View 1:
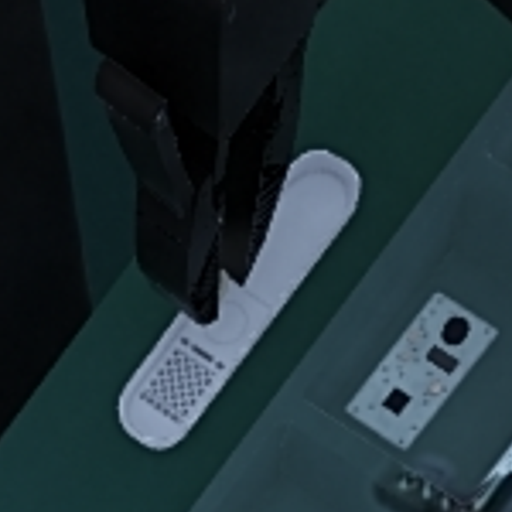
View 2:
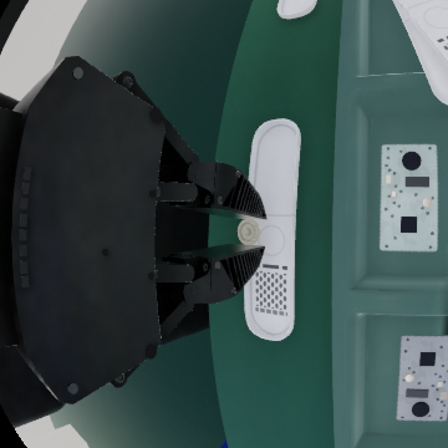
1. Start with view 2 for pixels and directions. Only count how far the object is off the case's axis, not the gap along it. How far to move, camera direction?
14.2 mm toward the camera.

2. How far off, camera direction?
14.2 mm too far from the camera.

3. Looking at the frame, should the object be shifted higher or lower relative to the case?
Higher

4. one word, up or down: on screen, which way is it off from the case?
down

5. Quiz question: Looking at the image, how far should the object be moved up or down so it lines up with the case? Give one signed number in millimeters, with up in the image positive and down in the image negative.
+3.2 mm
